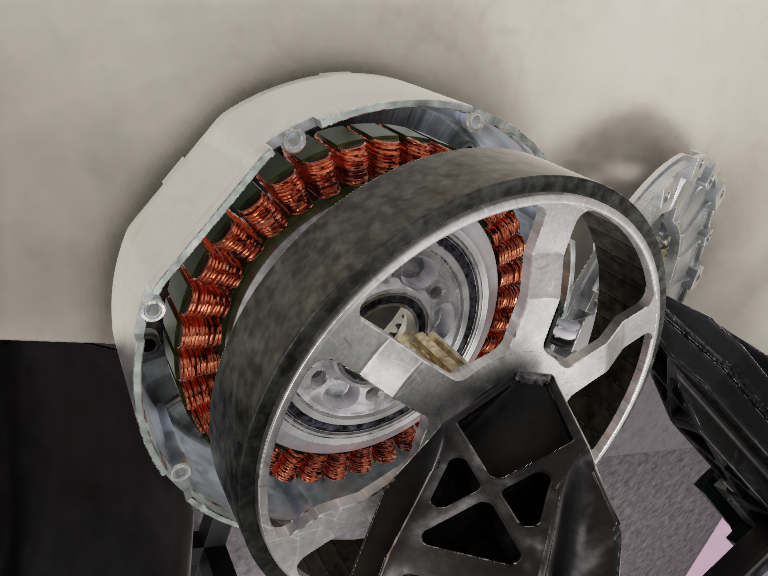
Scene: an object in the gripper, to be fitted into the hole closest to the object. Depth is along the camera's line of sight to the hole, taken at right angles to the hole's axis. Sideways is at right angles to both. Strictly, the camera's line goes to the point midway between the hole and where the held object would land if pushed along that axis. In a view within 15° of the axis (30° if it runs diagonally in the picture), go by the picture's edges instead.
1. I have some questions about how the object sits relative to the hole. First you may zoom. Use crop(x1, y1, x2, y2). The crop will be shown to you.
crop(310, 260, 500, 450)
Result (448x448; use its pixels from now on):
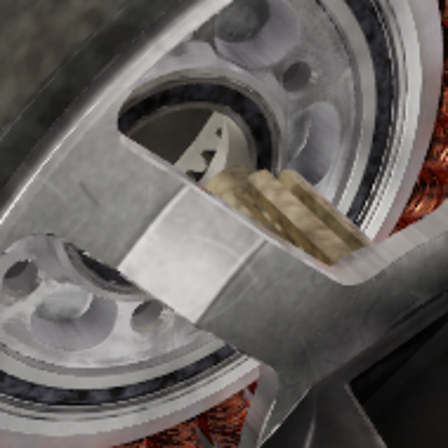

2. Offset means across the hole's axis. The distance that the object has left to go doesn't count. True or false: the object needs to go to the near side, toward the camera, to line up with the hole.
True

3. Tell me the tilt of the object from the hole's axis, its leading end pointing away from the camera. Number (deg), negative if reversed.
-0.8

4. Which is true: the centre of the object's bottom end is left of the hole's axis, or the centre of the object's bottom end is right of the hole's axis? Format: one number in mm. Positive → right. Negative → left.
+2.9

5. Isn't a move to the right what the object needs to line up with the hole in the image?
No

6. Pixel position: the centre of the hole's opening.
(174, 187)

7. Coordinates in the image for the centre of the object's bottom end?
(230, 195)

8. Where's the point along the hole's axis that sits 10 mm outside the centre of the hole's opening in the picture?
(234, 251)

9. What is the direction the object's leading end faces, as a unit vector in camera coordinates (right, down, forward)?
[-0.49, -0.44, 0.75]

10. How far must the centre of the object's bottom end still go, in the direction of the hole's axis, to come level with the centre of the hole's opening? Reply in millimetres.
2.0 mm

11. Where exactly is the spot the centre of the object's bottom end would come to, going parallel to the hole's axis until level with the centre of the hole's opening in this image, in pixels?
(218, 183)

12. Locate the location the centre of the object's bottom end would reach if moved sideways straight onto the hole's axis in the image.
(186, 199)

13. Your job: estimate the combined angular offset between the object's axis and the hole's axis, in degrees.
0.8°
